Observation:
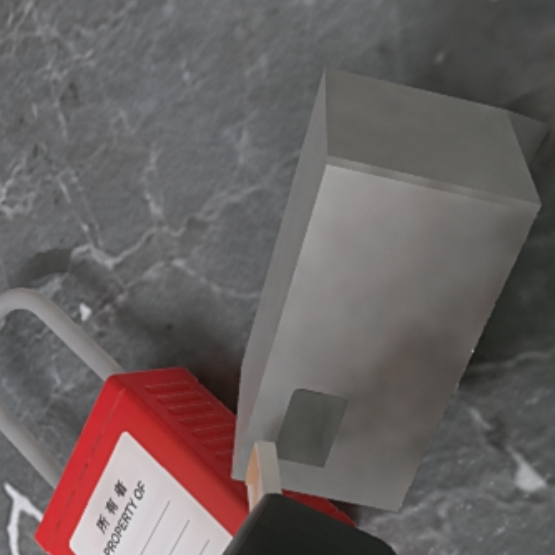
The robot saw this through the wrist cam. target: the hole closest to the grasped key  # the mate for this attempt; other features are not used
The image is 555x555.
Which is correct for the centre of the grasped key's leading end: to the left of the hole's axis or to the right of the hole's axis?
left

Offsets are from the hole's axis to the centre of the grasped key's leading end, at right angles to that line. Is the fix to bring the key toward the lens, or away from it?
Toward the lens, 2.3 mm.

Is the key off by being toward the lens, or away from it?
Away from the lens, 2.3 mm.

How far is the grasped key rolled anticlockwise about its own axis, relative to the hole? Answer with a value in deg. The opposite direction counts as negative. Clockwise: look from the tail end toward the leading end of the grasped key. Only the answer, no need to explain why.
+1

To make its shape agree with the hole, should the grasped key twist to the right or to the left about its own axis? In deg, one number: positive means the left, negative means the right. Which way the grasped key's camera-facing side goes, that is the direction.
-1
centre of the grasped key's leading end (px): (259, 455)
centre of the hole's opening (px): (309, 428)
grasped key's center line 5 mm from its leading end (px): (262, 481)
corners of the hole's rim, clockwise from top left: (294, 387), (349, 398), (323, 468), (271, 457)
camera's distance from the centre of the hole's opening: 12.6 cm
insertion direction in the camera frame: [0.07, -0.64, 0.76]
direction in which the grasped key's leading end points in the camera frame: [-0.04, -0.63, 0.78]
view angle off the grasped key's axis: 41°
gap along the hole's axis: 2.8 mm
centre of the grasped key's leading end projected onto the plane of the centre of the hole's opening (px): (260, 440)
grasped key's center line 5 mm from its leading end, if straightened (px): (257, 482)
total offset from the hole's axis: 6.6 mm
